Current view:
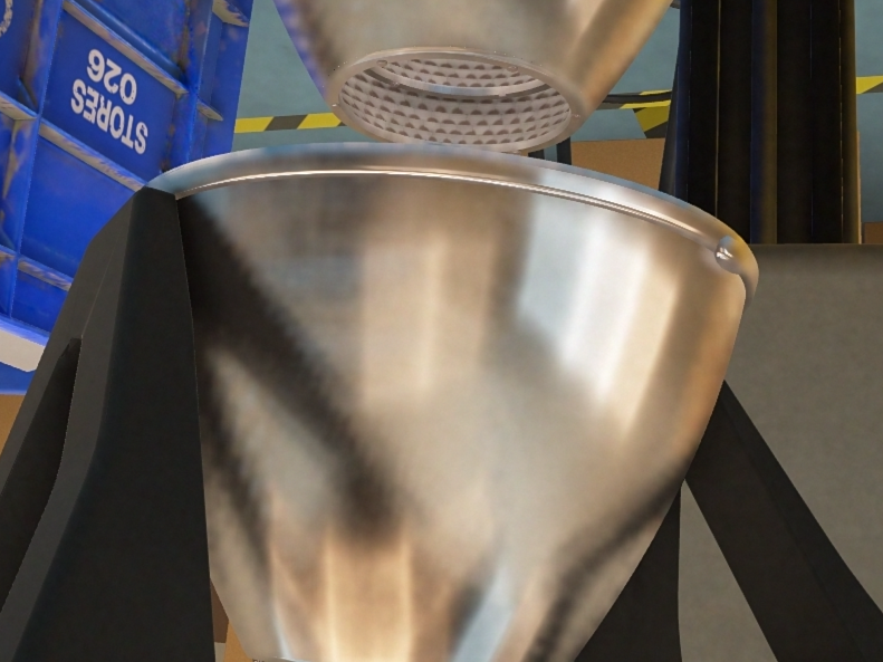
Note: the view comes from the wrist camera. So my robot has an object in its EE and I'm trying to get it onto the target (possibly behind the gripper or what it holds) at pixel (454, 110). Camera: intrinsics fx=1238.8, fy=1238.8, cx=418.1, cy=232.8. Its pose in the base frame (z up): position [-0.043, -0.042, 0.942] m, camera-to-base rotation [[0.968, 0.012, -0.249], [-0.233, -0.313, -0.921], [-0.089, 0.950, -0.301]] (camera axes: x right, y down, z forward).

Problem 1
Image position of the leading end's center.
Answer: [438, 262]
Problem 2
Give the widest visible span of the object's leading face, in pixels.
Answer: 635
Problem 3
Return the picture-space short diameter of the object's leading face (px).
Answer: 190
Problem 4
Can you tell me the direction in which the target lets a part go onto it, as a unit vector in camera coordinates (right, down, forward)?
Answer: [0.09, -0.95, 0.30]
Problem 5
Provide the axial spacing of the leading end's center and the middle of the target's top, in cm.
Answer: 2.04
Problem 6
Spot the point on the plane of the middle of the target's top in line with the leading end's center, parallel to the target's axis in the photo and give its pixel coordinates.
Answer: [452, 100]
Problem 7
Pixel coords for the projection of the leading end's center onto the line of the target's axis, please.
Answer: [440, 269]
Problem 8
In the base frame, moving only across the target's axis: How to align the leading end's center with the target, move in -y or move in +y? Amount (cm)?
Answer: 0.28 cm -y
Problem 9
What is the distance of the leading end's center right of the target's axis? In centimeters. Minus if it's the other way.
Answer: -0.03
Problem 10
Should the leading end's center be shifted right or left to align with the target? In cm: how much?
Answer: 0.03 cm right
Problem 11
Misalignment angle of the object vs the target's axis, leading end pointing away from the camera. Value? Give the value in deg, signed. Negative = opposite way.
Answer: 1
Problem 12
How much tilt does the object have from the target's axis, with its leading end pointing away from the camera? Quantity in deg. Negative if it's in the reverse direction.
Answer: 1
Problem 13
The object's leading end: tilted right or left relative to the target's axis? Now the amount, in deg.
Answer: 0 degrees
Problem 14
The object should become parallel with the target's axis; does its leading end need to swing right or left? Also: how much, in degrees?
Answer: 0 degrees
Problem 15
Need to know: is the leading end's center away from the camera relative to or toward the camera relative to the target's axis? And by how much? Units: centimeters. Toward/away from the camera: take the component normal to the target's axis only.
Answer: 0.28 cm toward
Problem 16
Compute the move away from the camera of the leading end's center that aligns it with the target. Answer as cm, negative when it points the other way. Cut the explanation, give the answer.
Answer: 0.28
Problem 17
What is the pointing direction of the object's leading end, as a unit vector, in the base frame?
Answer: [0.00, -0.01, -1.00]
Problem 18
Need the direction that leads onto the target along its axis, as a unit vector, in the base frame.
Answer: [0.00, 0.00, -1.00]
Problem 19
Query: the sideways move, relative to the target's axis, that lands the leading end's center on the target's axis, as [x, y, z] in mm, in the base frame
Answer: [-0.4, -2.8, 0.0]
